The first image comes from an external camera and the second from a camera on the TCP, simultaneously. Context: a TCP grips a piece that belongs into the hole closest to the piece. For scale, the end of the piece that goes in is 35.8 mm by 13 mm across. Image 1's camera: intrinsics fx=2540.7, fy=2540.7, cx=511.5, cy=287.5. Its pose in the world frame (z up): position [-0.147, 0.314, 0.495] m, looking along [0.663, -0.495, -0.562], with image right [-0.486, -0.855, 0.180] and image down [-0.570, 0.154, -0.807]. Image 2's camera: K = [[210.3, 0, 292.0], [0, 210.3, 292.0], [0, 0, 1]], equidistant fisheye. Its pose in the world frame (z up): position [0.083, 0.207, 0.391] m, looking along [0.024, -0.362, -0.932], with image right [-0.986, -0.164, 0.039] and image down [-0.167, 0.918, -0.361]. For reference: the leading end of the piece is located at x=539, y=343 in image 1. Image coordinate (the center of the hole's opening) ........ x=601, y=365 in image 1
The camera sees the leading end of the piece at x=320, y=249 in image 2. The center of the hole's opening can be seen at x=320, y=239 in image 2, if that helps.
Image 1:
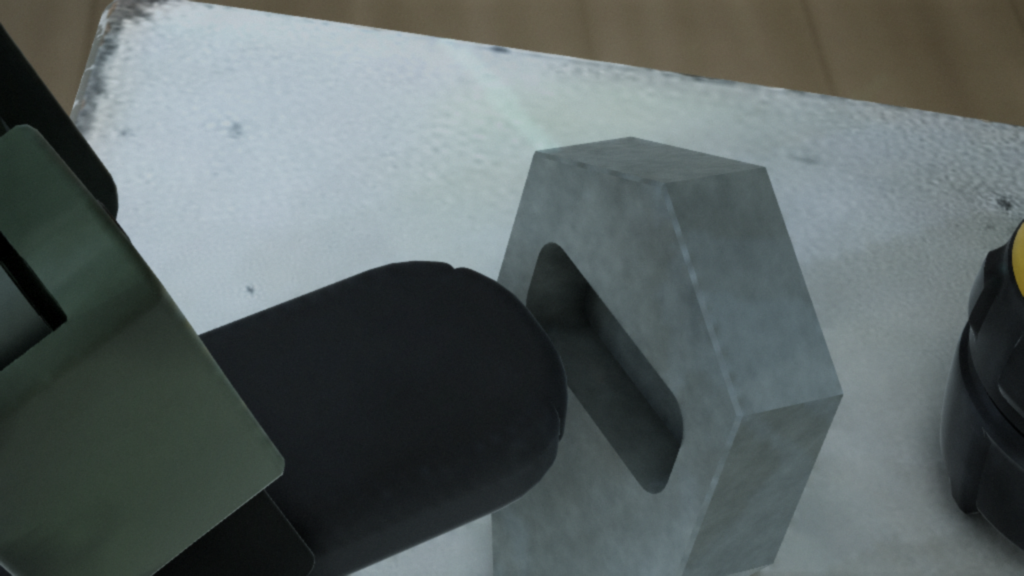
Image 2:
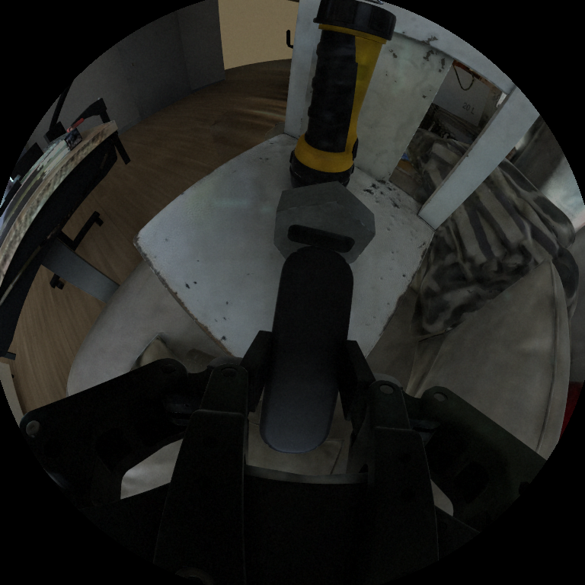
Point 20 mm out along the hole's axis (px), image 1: x=476, y=390
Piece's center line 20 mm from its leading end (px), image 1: x=409, y=395
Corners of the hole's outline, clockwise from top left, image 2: x=289, y=223, x=357, y=239, x=347, y=254, x=286, y=240
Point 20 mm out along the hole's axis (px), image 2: x=317, y=268
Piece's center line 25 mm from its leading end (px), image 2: x=315, y=294
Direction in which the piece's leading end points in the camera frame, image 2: [0.15, -0.98, 0.15]
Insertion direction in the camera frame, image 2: [0.16, -0.92, 0.36]
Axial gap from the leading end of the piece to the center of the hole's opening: 11.5 mm
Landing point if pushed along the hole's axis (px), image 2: x=322, y=232
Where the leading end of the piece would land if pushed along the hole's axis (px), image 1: x=610, y=329
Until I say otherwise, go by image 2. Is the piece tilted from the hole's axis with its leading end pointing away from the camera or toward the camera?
Toward
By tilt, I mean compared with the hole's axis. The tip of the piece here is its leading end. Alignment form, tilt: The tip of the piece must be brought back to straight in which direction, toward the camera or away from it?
The tip must be brought back 13° away from the camera.
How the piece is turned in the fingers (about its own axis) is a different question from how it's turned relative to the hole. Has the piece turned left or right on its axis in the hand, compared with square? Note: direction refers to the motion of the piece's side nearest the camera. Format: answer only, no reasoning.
Right
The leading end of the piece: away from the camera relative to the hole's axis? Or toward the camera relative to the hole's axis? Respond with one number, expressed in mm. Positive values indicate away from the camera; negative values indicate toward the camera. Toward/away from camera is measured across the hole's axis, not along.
-6.4
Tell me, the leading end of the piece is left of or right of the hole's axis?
Right
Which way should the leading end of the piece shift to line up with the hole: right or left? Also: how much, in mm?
Left, 0.7 mm
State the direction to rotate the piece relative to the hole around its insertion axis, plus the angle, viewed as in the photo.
counterclockwise, 3°
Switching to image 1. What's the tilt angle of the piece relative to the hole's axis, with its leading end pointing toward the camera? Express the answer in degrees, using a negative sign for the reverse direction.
8
